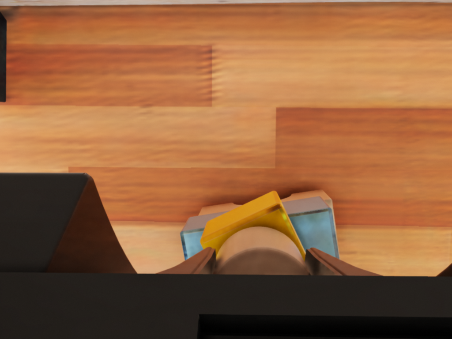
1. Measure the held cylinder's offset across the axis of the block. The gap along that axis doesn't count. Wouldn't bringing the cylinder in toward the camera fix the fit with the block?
Yes
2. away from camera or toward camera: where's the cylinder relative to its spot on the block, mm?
away from camera, 2 mm
